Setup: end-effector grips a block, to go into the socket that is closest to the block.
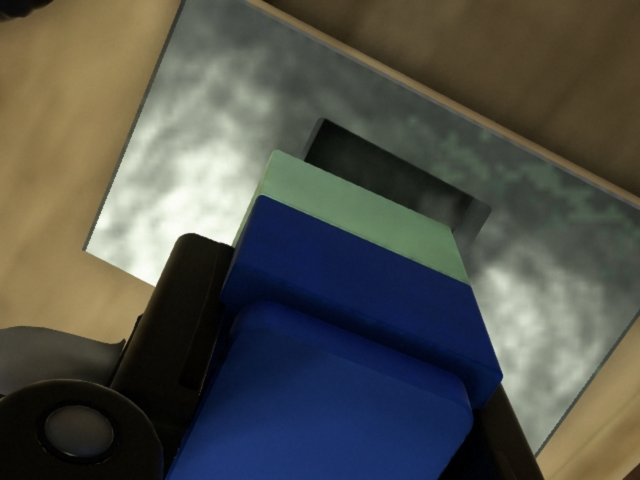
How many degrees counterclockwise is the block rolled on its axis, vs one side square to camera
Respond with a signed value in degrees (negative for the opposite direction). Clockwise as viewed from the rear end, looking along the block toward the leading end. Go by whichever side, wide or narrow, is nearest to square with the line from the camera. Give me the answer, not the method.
-23

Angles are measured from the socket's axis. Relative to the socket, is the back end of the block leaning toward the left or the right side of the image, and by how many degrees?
Toward the right side, 7 degrees

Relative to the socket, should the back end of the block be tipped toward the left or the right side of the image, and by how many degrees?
Toward the left side, 7 degrees

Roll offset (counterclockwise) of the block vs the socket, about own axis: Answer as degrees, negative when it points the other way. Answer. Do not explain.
2

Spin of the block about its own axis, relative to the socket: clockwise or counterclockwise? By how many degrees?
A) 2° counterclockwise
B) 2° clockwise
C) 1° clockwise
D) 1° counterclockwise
A

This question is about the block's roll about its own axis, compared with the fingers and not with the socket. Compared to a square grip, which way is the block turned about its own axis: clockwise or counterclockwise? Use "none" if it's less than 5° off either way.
none

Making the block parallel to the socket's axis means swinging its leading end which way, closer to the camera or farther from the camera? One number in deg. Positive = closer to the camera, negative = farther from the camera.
-5

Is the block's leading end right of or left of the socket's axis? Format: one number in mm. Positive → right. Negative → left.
-5.1

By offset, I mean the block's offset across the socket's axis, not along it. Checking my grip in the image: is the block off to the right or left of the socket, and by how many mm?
Left, 5.1 mm

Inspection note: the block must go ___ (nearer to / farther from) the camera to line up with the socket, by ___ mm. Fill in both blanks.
Nearer to, 3.8 mm

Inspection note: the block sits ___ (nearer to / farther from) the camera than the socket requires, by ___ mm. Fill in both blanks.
Farther from, 3.8 mm
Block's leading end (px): (323,269)
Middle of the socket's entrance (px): (361,244)
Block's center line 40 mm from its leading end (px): (318,425)
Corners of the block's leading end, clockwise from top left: (274,147), (453,226), (366,375), (202,310)
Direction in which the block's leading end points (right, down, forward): [0.02, -0.40, 0.91]
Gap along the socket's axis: 7.1 mm
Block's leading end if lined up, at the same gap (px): (359,257)
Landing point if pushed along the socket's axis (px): (328,256)
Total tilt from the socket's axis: 9°
